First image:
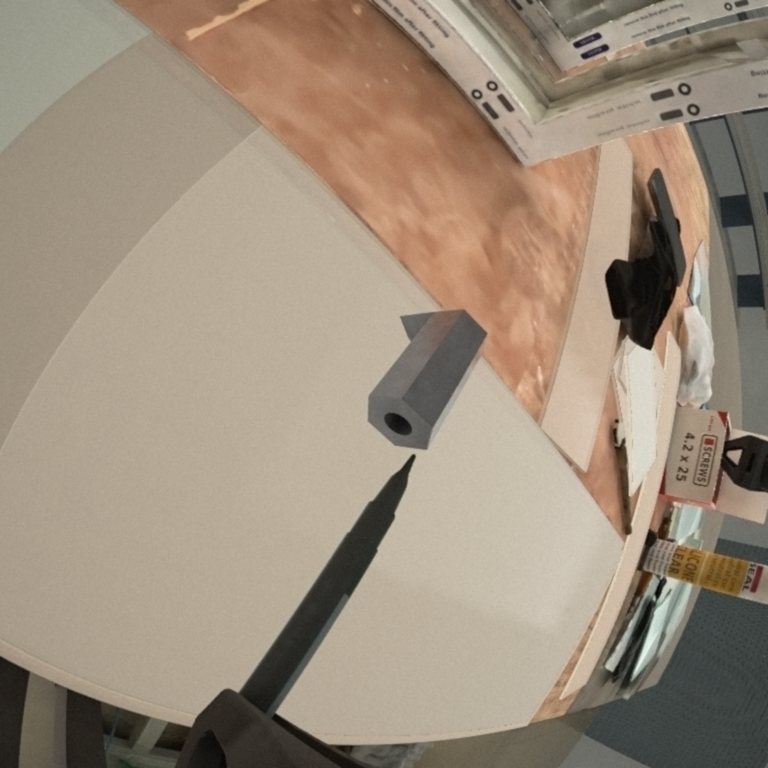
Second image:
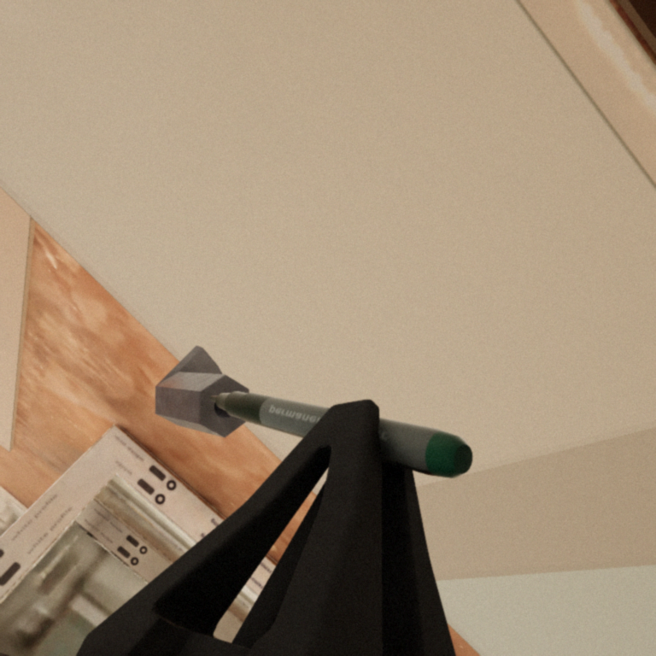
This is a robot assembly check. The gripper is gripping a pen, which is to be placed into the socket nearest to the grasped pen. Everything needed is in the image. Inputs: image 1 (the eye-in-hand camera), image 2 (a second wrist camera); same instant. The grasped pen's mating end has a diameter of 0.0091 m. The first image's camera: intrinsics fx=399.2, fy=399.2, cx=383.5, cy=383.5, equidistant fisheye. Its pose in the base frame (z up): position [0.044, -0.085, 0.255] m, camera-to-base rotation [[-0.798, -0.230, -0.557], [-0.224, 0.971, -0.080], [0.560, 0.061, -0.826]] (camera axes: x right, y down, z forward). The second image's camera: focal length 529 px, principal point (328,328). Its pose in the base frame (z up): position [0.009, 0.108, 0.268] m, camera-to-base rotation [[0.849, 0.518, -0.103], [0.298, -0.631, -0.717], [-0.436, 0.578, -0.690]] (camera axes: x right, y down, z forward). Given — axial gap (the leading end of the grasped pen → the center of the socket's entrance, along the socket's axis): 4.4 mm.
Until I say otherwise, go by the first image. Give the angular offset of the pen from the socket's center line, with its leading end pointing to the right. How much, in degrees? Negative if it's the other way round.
-1
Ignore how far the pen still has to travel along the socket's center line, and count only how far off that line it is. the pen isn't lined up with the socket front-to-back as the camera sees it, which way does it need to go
forward, toward the camera
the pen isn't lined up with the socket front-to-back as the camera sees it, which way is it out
back, away from the camera
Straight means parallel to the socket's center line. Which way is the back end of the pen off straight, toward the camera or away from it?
Toward the camera, by 2°.
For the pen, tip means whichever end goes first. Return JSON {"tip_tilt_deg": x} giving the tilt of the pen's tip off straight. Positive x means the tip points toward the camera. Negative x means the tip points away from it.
{"tip_tilt_deg": -2}
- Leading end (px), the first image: (415,453)
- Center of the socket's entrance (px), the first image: (397,424)
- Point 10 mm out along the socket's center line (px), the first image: (382,446)
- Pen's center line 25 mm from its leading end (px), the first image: (377,516)
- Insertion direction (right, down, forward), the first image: [0.49, -0.64, 0.59]
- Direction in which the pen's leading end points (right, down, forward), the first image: [0.47, -0.62, 0.63]
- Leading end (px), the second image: (210,397)
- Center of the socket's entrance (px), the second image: (225,406)
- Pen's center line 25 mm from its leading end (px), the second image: (238,404)
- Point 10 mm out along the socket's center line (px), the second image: (236,407)
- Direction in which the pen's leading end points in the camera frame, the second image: [-0.59, 0.01, 0.81]
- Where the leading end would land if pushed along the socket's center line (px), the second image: (205,396)
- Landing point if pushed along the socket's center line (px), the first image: (421,443)
